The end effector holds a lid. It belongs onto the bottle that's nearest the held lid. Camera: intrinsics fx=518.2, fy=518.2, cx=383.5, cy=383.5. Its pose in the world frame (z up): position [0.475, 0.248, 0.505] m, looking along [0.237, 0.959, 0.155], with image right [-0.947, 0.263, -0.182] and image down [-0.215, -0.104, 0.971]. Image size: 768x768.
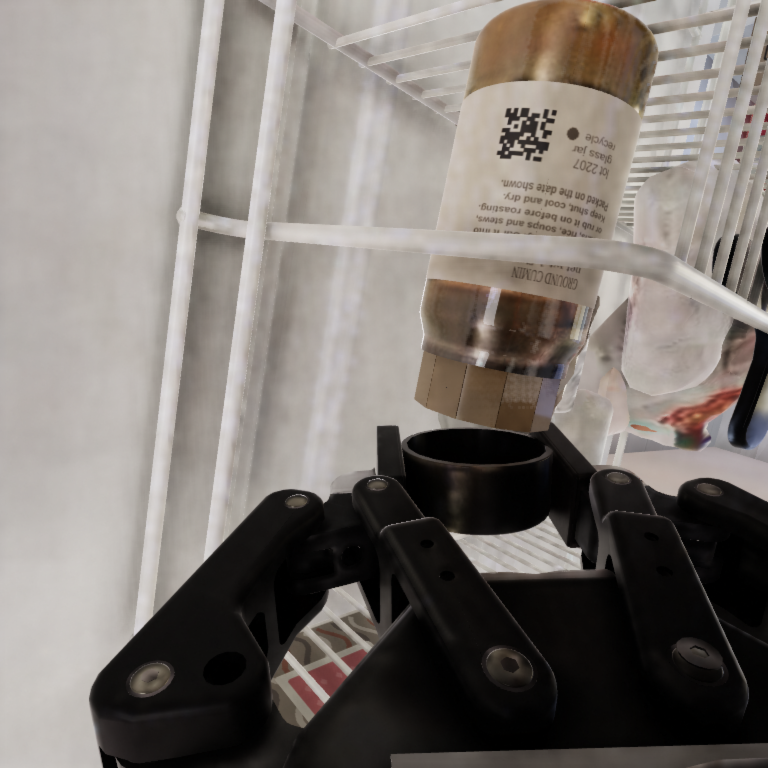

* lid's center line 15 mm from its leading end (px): x=474, y=492
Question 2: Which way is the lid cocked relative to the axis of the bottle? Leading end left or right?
left
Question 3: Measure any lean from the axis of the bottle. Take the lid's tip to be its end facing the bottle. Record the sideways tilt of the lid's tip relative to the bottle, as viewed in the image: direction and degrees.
Left, 10.8°
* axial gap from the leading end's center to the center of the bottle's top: 10.2 mm
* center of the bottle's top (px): x=480, y=411
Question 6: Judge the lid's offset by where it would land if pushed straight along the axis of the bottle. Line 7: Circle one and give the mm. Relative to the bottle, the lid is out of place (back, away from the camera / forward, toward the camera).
Back, away from the camera, 2.6 mm
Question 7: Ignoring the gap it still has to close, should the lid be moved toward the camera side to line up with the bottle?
Yes
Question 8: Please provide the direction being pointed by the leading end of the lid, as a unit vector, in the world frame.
[0.19, -0.04, -0.98]
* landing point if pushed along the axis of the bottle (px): x=482, y=410
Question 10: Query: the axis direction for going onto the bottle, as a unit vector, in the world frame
[0.00, 0.00, -1.00]
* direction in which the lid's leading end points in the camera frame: [-0.01, -0.99, -0.15]
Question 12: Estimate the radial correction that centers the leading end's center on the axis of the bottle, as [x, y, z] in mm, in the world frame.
[0.3, -2.6, 0.0]
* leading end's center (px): x=475, y=444
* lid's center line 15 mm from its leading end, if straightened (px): x=464, y=491
